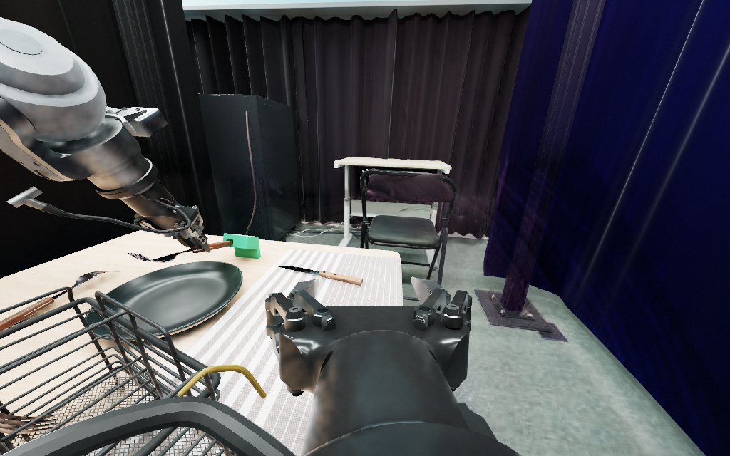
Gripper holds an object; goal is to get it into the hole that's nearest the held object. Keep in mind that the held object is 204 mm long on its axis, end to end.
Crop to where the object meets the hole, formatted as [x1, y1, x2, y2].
[180, 200, 280, 300]
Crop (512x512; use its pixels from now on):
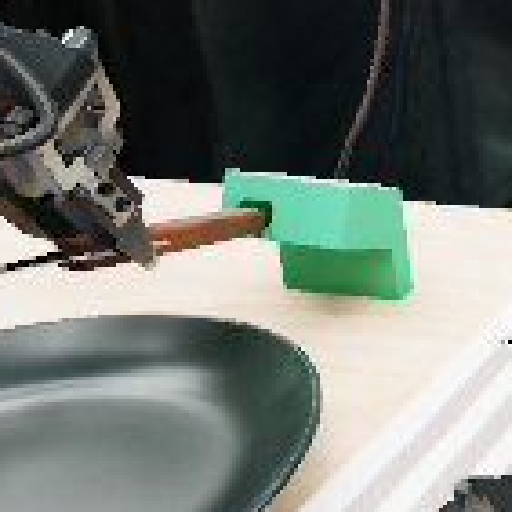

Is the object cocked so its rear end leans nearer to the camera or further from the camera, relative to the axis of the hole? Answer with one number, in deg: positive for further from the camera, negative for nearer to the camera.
-1

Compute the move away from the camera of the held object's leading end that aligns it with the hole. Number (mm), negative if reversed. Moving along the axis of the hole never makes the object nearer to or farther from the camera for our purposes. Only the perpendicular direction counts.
-1

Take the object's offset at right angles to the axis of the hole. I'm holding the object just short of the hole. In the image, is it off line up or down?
down

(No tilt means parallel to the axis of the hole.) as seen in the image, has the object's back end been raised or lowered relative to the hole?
it's been lowered.

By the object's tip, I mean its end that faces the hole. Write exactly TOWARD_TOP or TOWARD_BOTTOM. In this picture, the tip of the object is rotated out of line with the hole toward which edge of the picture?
TOWARD_TOP
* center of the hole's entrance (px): (254,212)
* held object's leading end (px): (248,220)
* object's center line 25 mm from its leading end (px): (209,228)
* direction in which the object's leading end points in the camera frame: [0.08, -0.07, 0.99]
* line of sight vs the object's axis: 36 deg
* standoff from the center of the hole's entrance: 3 mm
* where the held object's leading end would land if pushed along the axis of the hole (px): (252,220)
